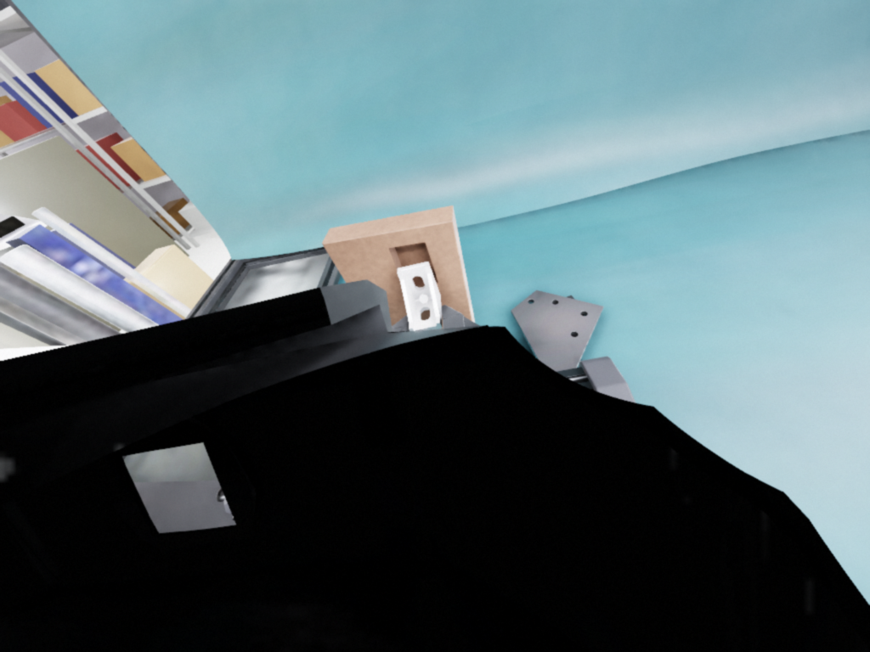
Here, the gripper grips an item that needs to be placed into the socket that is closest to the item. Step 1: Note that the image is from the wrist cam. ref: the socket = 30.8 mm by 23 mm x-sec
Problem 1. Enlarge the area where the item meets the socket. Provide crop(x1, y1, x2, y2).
crop(370, 220, 490, 340)
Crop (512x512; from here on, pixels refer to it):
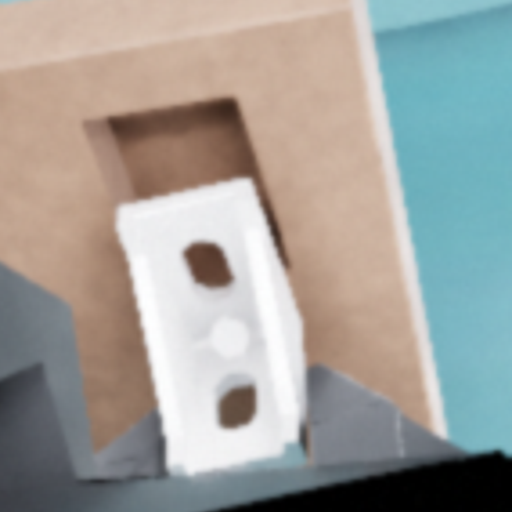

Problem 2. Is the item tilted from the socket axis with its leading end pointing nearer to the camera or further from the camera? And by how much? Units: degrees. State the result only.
4° further

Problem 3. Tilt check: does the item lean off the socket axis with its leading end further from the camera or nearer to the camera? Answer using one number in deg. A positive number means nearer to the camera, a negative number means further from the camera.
-4

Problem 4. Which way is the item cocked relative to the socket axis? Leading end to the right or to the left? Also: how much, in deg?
5° left

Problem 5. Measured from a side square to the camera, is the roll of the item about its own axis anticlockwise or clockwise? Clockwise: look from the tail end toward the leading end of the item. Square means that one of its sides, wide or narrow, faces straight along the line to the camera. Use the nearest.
anticlockwise

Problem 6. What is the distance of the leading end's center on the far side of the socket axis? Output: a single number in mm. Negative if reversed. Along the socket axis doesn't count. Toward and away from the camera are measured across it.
6

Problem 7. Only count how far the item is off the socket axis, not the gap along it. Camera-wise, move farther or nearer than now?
Nearer

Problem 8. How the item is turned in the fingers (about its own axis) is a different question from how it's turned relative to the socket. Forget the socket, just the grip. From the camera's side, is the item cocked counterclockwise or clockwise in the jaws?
clockwise

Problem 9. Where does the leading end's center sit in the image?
(212, 269)

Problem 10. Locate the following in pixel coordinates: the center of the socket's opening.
(189, 199)

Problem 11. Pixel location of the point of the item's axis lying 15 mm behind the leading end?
(212, 340)

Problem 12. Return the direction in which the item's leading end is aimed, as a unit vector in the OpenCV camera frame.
[-0.04, -0.74, 0.67]

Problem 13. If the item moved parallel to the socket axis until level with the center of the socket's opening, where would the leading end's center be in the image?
(216, 238)
